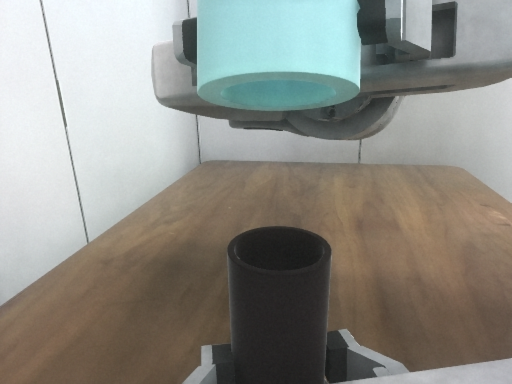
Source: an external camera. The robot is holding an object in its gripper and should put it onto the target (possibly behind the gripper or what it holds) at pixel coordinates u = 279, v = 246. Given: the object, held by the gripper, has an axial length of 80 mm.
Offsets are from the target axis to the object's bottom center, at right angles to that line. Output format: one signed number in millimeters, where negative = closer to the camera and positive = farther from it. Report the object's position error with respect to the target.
11

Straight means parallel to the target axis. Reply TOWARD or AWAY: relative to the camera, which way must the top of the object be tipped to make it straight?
TOWARD
